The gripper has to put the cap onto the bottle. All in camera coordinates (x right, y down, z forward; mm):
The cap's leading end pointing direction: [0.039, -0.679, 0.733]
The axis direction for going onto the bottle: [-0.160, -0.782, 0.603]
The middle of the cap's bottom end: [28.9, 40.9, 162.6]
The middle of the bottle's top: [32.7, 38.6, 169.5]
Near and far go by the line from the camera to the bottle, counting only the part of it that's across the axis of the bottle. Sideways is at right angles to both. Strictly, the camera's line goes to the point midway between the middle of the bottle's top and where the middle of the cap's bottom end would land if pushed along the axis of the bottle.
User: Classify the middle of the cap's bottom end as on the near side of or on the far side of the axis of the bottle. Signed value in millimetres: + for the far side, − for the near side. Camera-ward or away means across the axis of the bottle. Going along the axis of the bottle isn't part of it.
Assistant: -5.1

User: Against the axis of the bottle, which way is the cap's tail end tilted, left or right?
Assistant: Left

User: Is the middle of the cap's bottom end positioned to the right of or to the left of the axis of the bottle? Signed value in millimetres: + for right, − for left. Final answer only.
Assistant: -3.6

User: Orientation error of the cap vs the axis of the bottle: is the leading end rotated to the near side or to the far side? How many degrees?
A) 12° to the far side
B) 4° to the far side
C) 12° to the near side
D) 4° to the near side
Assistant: A
